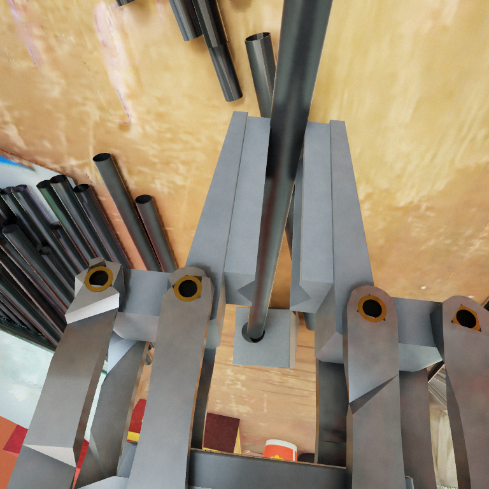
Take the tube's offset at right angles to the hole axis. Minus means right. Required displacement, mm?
1.8 mm
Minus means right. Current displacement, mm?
-1.8 mm
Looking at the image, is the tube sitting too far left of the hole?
No
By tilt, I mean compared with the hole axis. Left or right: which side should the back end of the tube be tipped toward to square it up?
Left
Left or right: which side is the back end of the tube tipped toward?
Right
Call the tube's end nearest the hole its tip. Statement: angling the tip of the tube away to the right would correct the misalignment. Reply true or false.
true
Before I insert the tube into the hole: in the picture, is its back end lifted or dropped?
Lifted
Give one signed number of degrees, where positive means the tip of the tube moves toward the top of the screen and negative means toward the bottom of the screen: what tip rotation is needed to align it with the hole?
17
